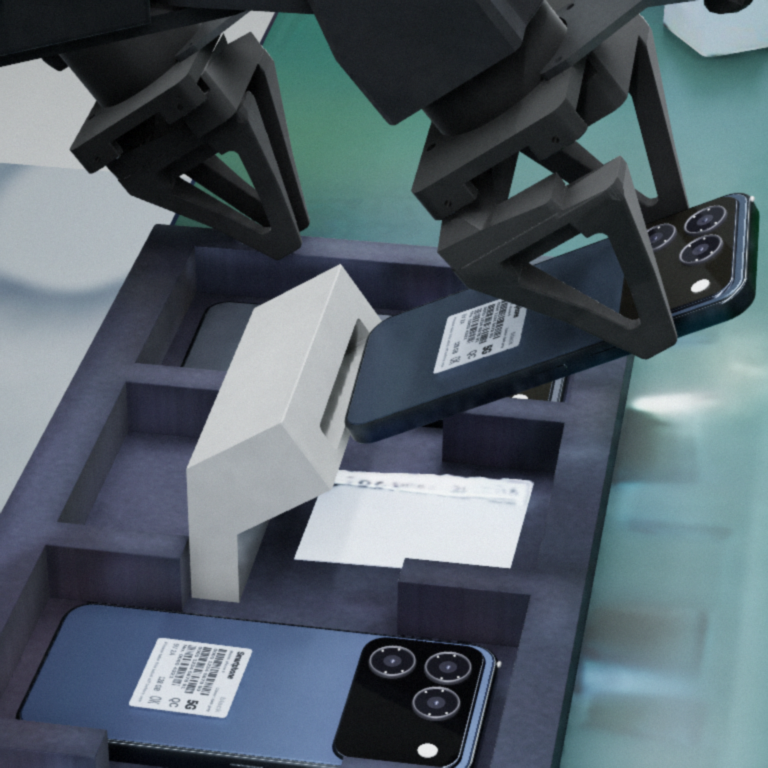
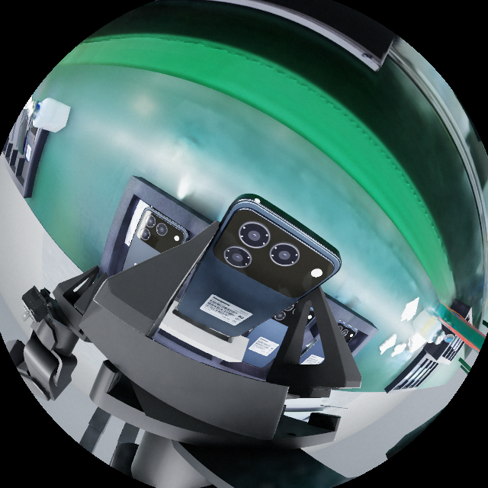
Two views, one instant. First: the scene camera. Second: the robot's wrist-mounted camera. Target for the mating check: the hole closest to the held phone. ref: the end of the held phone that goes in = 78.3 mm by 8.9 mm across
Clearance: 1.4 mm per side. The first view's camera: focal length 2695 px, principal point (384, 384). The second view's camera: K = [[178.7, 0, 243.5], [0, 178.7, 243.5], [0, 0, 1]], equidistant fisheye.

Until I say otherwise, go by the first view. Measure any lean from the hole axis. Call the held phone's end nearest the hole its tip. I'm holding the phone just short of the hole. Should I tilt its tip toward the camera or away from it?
Away from the camera.

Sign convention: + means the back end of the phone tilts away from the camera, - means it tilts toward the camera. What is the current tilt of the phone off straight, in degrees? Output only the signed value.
+3.7

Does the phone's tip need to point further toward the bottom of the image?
Yes

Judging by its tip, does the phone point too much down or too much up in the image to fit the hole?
up

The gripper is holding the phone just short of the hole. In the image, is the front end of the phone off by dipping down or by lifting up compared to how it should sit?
up

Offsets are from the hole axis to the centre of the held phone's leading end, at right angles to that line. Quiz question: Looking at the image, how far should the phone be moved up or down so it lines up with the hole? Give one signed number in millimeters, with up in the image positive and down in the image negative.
+3.5 mm

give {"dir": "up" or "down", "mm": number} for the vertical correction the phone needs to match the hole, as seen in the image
{"dir": "up", "mm": 3.5}

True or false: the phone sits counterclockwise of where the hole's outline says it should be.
True.
